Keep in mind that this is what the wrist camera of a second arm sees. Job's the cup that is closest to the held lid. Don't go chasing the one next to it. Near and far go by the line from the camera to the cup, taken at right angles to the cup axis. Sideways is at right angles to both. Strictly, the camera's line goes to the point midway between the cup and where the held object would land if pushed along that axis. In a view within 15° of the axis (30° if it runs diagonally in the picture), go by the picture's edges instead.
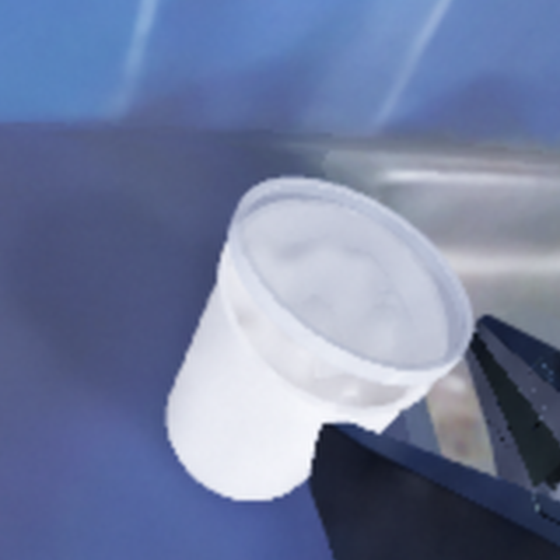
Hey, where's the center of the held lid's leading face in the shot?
(351, 279)

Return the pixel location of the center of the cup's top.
(339, 299)

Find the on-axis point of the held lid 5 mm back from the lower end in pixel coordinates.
(356, 270)

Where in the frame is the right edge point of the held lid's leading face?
(459, 356)

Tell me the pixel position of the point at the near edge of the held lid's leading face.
(300, 345)

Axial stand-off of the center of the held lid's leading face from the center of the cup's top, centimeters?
1.4 cm

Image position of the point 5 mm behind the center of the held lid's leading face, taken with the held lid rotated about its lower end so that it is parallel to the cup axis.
(356, 272)

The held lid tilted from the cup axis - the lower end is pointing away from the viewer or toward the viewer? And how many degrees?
Toward, 13 degrees

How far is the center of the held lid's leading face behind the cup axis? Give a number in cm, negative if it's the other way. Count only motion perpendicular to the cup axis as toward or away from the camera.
0.0
